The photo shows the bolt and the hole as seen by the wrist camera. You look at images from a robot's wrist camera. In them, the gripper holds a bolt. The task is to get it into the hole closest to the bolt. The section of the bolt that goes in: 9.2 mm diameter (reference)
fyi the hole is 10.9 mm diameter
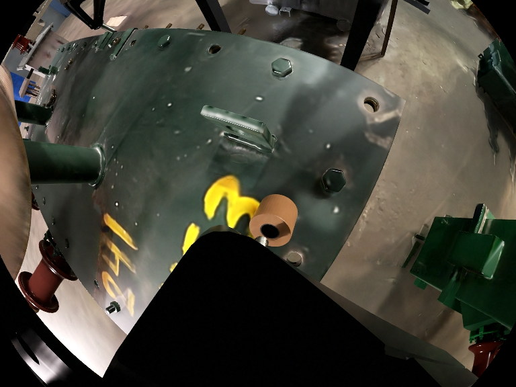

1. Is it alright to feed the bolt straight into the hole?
No. Swing the bolt's tail end 7° to the left and 20° away from the viewer, pivoting on its leading end. Shift the bolt 2.1 mm to the right and 7.6 mm toward the viewer. Then push it straight in.
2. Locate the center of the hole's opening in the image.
(269, 231)
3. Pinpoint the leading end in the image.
(261, 242)
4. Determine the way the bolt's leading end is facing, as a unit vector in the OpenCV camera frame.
[0.11, -0.27, 0.96]
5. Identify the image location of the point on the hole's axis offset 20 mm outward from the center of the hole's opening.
(259, 255)
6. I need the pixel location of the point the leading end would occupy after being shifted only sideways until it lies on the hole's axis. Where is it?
(267, 235)
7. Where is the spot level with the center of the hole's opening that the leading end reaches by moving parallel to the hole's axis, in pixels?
(263, 237)
